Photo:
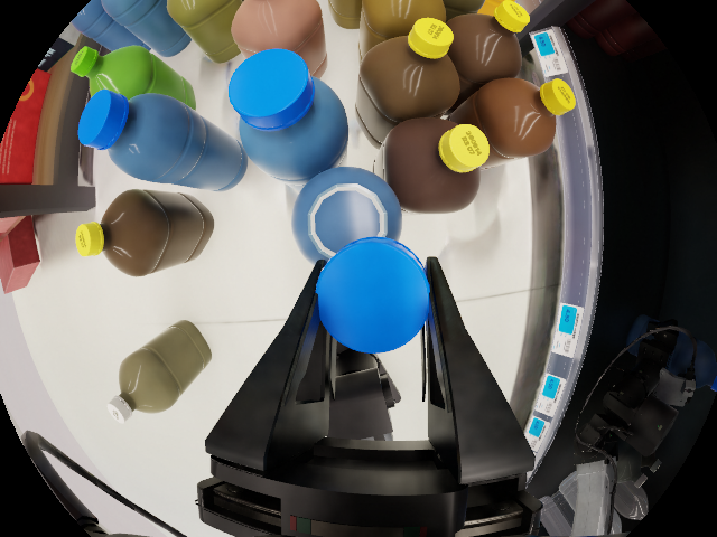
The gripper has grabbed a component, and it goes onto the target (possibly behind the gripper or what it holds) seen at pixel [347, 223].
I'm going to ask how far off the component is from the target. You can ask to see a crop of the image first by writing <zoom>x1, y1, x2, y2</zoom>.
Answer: <zoom>190, 90, 520, 420</zoom>
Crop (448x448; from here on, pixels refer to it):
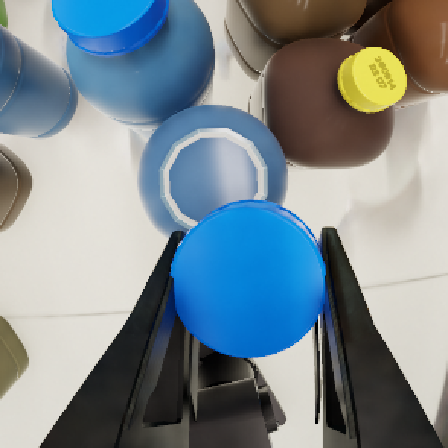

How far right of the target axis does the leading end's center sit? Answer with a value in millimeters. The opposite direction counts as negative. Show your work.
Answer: Leading end at (251, 270), target at (213, 181)
Gap along the axis ≈ 12.6 mm
Pushed straight on, it lands at (247, 261)
Its miss has a component of 34.5 px right
Scale that way ≈ 3.02 px/mm
Offset = 34.5 / 3.02 = 11.4 mm
=> 11.4

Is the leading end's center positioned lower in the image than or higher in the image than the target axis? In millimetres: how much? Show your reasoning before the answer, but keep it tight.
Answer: Leading end at (251, 270), target at (213, 181)
Gap along the axis ≈ 12.6 mm
Pushed straight on, it lands at (247, 261)
Its miss has a component of 79.9 px down in the image
Scale that way ≈ 2.99 px/mm
Offset = 79.9 / 2.99 = 26.7 mm
=> Lower, 26.7 mm

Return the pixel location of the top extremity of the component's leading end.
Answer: (253, 199)

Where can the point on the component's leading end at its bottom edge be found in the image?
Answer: (250, 336)

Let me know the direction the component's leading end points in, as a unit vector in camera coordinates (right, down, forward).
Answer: [0.14, -0.15, 0.98]

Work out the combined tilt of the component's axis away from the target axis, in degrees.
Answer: 11°
